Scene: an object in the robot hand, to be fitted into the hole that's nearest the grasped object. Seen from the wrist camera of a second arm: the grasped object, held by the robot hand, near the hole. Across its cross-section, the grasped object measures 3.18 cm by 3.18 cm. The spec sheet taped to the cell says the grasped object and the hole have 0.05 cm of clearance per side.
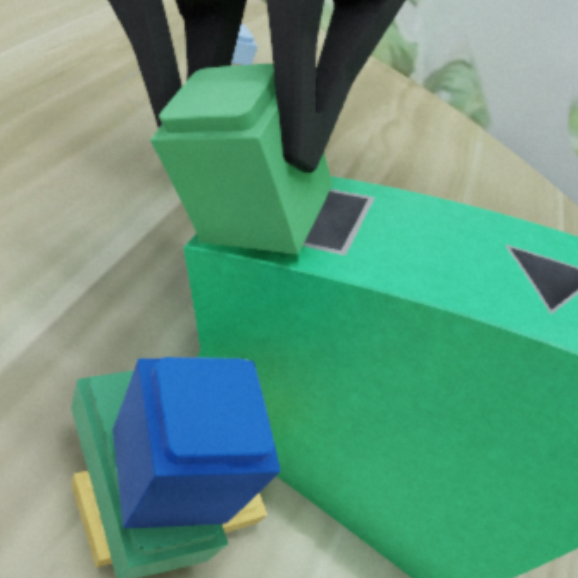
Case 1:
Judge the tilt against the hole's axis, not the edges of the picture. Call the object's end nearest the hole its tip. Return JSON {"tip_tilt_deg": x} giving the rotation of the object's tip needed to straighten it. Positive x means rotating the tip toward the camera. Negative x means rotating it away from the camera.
{"tip_tilt_deg": 8}

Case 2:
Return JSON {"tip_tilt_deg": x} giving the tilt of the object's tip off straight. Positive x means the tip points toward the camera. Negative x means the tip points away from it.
{"tip_tilt_deg": -8}

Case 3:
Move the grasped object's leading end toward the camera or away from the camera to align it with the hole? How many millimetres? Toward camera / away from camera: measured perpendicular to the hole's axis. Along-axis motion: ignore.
away, 9.0 mm

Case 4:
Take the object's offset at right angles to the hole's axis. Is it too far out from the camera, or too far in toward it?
Too far in toward the camera, 9.0 mm.

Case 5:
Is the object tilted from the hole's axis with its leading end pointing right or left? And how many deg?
right, 11 degrees

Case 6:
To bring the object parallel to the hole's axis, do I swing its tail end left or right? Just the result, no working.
right

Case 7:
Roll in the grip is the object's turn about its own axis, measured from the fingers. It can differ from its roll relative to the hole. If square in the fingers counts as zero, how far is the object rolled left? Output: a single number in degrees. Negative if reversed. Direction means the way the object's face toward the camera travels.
0

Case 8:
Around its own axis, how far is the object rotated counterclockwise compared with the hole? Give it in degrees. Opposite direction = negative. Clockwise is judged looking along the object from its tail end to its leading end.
-2
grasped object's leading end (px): [268, 214]
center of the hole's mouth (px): [305, 212]
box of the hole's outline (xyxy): [236, 182, 368, 250]
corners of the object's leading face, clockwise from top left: [242, 179], [333, 185], [298, 256], [201, 244]
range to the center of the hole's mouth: 19.4 cm
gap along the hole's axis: 5.0 mm
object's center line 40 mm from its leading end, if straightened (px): [252, 85]
